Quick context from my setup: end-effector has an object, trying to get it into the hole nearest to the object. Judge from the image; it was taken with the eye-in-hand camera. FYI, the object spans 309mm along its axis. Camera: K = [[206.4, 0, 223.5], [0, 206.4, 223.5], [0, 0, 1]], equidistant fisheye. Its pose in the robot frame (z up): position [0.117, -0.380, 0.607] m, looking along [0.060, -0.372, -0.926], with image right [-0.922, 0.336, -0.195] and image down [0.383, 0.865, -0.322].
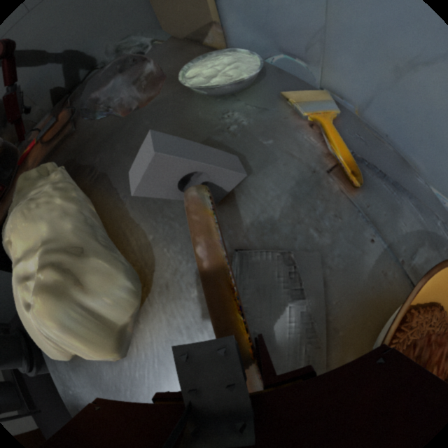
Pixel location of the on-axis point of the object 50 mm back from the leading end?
(208, 239)

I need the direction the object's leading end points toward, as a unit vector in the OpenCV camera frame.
[-0.26, -0.90, 0.34]

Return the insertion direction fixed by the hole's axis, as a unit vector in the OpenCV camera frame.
[-0.34, -0.87, 0.37]

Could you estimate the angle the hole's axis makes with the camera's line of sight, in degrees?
55 degrees

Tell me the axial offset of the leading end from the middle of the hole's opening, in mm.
6.8 mm

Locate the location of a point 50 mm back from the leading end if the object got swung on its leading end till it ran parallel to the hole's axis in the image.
(212, 237)

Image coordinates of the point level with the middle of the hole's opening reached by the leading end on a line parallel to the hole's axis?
(194, 184)

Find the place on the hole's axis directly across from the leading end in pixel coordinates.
(195, 188)

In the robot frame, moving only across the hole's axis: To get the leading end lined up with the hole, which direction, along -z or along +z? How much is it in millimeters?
+z, 3.5 mm

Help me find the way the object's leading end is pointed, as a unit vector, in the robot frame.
[-0.09, -1.00, 0.03]

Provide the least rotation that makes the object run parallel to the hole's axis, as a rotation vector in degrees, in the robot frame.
[2, 0, 5]

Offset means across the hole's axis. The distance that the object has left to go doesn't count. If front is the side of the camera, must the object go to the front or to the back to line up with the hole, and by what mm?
To the front, 3.6 mm.

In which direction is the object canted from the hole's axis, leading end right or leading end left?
Right

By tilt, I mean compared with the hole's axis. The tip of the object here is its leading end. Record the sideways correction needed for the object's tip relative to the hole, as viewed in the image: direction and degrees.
Left, 5°

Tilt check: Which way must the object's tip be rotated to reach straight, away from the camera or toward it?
The tip must be rotated 2° away from the camera.

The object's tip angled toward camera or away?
toward

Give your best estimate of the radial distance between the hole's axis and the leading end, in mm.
3.6 mm
